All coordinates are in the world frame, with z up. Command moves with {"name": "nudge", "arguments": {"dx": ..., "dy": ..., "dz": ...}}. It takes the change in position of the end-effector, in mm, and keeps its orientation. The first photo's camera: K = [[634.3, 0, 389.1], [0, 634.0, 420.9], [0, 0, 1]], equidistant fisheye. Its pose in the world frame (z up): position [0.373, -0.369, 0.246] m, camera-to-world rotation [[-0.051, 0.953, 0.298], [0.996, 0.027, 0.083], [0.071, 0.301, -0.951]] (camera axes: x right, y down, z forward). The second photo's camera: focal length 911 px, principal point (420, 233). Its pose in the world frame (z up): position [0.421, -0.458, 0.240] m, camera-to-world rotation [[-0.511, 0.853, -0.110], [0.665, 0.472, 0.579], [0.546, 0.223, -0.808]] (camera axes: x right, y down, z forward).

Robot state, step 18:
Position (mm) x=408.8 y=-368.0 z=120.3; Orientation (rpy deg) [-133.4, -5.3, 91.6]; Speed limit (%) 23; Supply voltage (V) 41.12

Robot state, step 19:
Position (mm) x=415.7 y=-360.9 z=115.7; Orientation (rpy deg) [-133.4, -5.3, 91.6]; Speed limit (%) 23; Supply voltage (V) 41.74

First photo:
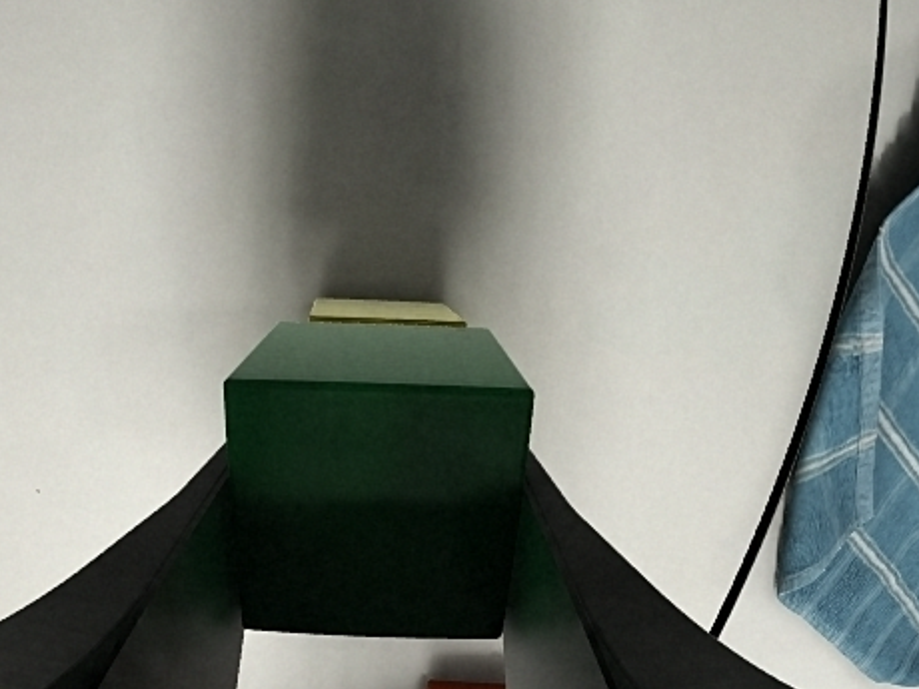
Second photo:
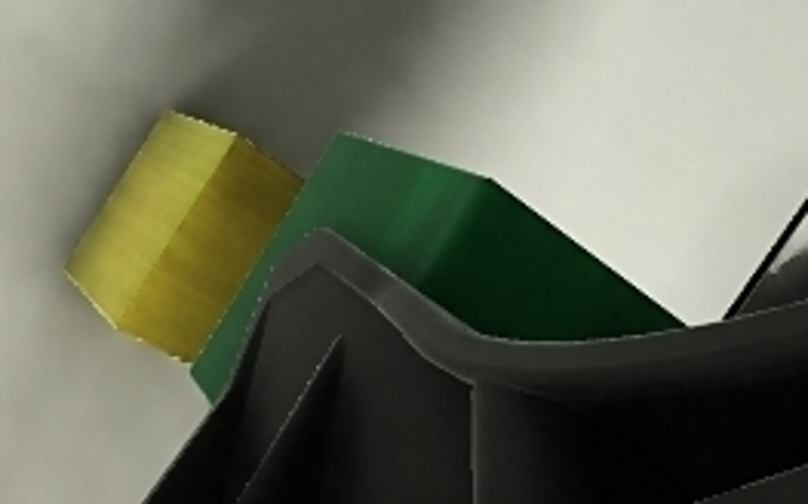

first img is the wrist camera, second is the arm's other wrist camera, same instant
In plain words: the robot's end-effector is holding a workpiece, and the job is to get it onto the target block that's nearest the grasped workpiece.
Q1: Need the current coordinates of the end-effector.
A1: x=415.7 y=-360.9 z=115.7
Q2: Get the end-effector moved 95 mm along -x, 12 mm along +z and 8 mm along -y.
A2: {"name": "nudge", "arguments": {"dx": -95.0, "dy": -8.0, "dz": 12.0}}
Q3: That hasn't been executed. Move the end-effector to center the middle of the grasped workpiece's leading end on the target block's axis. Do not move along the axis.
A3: {"name": "nudge", "arguments": {"dx": 6.0, "dy": 4.5, "dz": 0.0}}
